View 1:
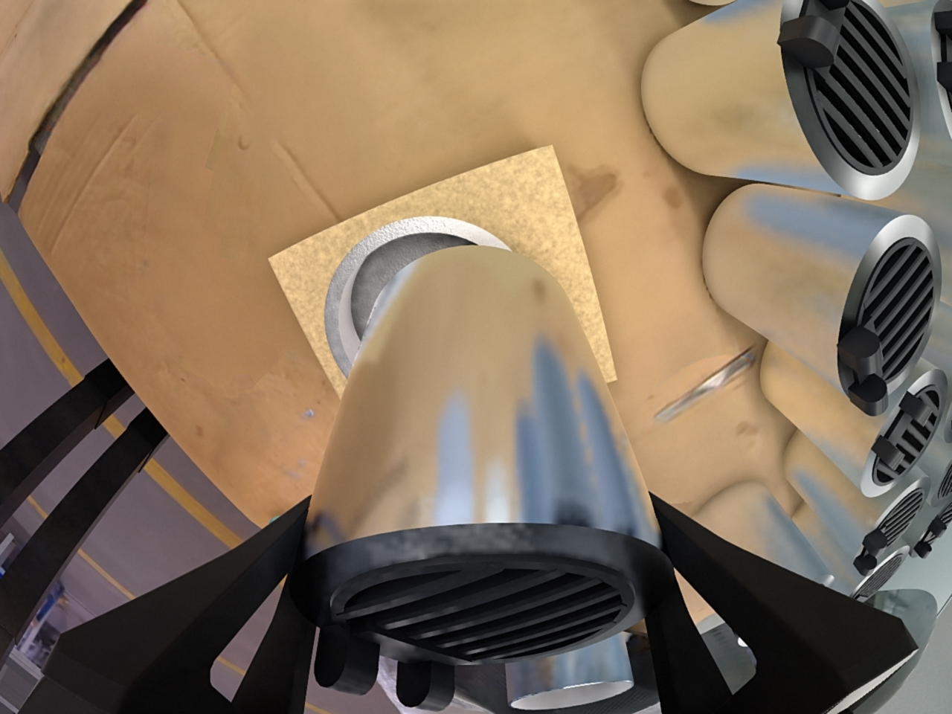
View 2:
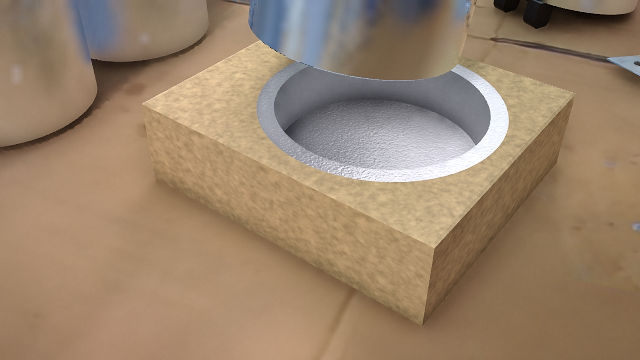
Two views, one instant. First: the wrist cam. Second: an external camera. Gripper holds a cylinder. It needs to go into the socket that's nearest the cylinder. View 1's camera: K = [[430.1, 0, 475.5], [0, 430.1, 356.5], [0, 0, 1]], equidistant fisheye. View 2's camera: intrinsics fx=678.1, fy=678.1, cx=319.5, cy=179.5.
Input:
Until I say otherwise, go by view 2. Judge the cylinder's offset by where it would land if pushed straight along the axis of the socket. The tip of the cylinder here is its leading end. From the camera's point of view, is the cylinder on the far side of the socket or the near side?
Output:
The far side

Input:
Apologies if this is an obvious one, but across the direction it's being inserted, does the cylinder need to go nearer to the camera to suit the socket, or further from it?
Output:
nearer

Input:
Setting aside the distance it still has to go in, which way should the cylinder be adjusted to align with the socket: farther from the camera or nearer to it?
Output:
Nearer

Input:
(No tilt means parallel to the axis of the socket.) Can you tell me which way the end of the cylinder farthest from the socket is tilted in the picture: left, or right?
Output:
Right

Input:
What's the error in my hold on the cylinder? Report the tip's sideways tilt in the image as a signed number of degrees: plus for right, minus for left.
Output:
-8°

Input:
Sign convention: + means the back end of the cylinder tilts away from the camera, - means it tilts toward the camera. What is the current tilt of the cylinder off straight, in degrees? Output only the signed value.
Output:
+6

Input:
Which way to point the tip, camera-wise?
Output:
Away from the camera.

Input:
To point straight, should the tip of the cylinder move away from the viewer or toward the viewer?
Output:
away

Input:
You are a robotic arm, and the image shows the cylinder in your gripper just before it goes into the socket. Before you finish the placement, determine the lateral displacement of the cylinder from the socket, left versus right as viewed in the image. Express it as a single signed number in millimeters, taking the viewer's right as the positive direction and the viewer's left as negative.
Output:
-12 mm
